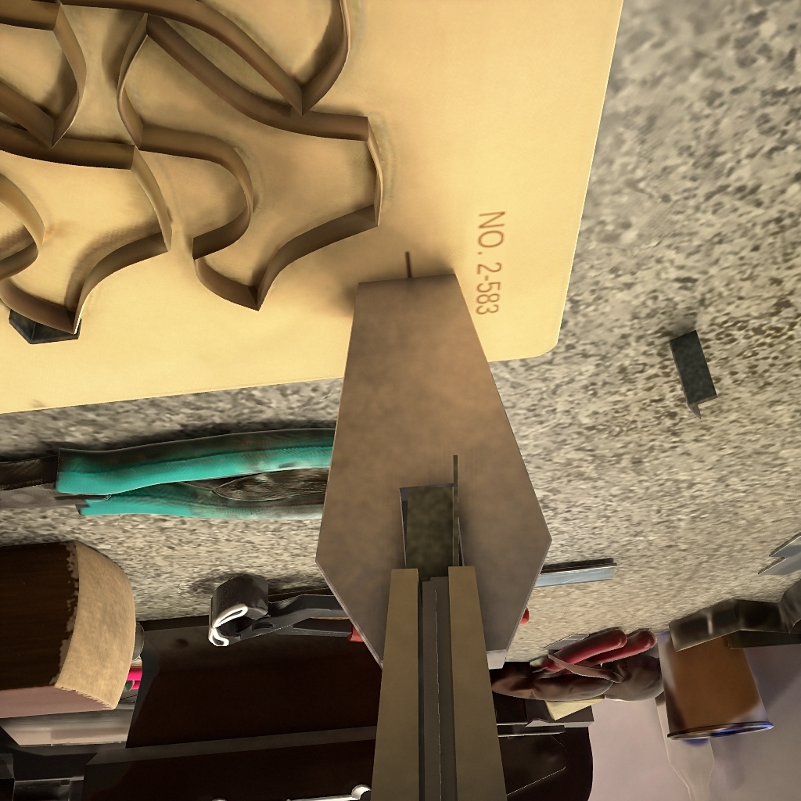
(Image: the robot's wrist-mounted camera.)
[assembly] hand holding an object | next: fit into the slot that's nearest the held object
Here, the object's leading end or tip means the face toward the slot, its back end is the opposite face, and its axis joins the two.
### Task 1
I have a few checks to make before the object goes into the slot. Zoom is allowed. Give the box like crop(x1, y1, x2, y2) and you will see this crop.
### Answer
crop(270, 360, 590, 680)
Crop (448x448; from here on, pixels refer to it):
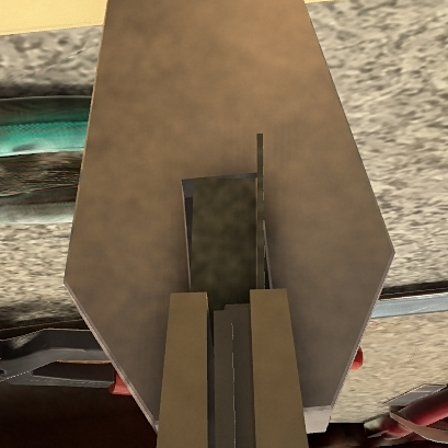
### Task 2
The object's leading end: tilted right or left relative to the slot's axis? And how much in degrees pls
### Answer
0°
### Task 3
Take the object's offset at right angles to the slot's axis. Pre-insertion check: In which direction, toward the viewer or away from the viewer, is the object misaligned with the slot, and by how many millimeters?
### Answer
Toward the viewer, 2 mm
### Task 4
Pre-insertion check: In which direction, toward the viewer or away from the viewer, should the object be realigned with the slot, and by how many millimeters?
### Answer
Away from the viewer, 2 mm
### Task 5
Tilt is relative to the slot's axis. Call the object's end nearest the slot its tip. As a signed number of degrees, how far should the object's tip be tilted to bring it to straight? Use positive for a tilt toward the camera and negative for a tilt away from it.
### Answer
-8°
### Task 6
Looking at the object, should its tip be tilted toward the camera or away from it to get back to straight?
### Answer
away
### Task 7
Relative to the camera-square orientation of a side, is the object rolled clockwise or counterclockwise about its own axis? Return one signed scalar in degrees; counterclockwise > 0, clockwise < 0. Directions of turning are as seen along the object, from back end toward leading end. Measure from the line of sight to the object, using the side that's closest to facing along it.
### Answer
-5
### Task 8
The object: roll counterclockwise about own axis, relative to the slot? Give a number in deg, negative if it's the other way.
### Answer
-6
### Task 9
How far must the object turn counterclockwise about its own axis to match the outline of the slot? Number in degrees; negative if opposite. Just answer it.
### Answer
+6
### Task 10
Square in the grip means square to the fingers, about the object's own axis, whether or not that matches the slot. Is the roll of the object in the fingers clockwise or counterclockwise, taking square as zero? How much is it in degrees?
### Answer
Clockwise, 2°
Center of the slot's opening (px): (228, 266)
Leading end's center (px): (227, 265)
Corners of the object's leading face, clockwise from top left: (194, 181), (263, 180), (265, 359), (188, 358)
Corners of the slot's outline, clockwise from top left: (181, 179), (258, 172), (280, 361), (195, 368)
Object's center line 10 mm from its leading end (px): (224, 228)
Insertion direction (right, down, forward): [0.06, 0.48, 0.87]
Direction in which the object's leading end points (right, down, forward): [0.07, 0.60, 0.80]
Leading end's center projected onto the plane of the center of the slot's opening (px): (229, 282)
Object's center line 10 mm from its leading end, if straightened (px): (225, 239)
